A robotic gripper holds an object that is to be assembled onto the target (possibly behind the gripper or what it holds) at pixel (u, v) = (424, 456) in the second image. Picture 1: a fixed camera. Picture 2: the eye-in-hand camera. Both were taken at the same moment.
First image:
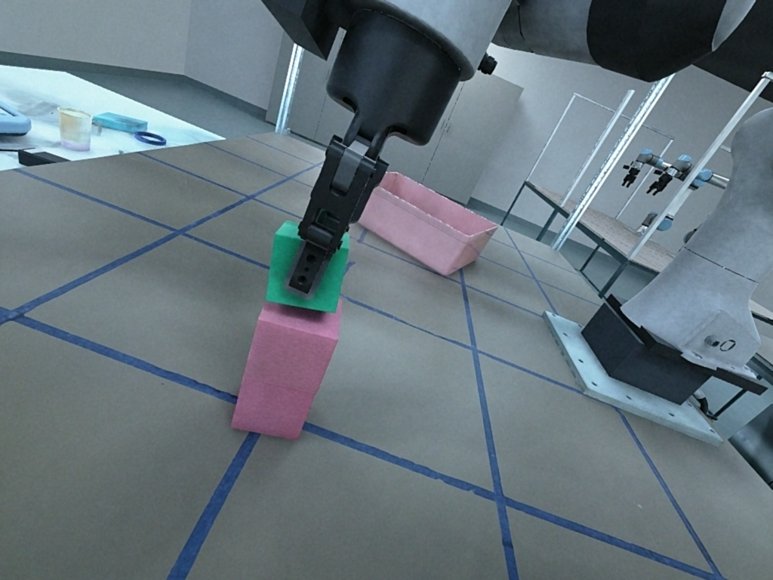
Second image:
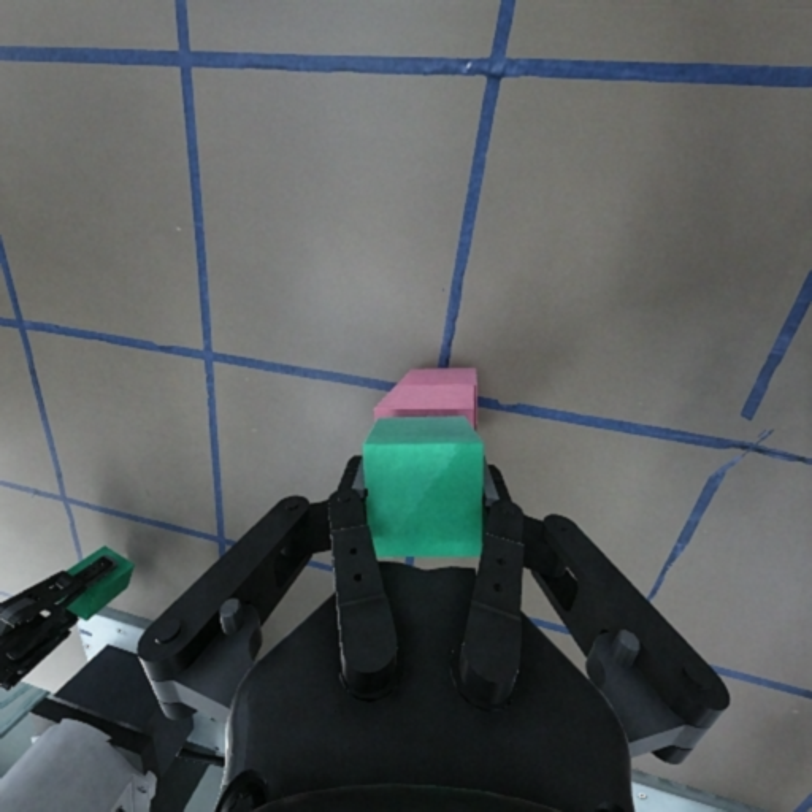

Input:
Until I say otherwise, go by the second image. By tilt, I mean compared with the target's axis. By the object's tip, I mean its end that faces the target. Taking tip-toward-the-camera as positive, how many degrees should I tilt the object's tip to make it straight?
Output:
9 degrees
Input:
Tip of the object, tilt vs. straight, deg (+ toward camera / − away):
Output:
-9°
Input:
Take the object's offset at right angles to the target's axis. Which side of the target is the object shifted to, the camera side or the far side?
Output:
The camera side, 3 mm.
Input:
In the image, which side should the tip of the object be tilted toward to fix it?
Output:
Right
